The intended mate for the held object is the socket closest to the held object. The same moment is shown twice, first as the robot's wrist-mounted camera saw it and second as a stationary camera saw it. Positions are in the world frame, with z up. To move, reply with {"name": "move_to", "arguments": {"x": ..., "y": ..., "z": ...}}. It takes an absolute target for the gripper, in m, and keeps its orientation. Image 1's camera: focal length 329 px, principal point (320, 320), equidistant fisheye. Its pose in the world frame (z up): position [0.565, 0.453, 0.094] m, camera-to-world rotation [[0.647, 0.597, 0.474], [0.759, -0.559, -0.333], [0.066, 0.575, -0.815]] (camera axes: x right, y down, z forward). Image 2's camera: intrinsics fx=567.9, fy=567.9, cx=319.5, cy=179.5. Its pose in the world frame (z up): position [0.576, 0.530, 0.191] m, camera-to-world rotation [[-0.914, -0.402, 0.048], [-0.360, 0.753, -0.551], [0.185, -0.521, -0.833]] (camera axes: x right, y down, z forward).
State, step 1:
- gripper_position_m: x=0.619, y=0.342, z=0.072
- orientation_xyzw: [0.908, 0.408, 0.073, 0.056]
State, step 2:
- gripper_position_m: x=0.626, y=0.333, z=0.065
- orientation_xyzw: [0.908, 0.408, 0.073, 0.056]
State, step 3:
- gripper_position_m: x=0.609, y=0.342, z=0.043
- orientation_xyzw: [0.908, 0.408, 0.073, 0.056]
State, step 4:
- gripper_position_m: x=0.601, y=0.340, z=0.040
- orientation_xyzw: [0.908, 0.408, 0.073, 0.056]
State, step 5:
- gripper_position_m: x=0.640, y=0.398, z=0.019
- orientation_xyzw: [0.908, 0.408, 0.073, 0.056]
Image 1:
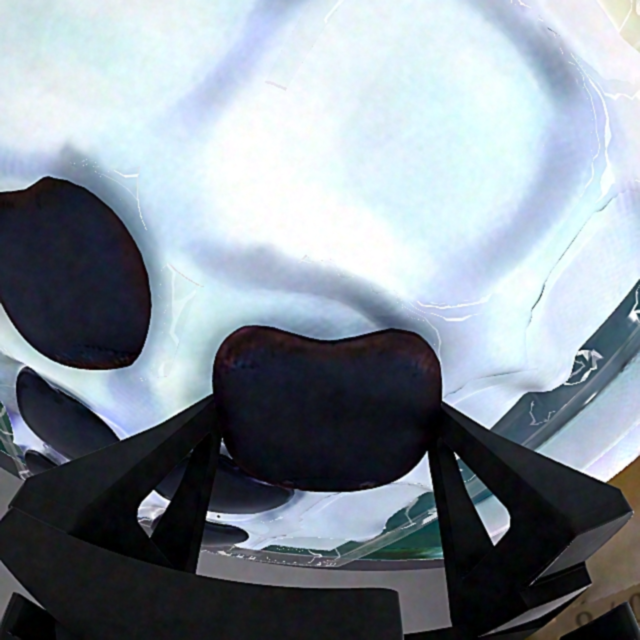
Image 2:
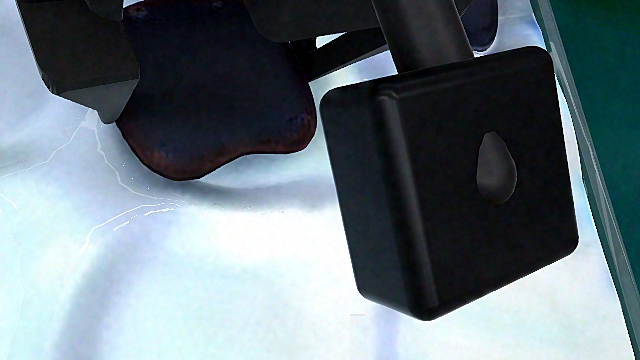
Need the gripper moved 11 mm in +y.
{"name": "move_to", "arguments": {"x": 0.640, "y": 0.409, "z": 0.019}}
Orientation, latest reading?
[0.908, 0.408, 0.073, 0.056]
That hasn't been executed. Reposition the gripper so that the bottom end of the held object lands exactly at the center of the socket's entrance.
{"name": "move_to", "arguments": {"x": 0.637, "y": 0.394, "z": 0.007}}
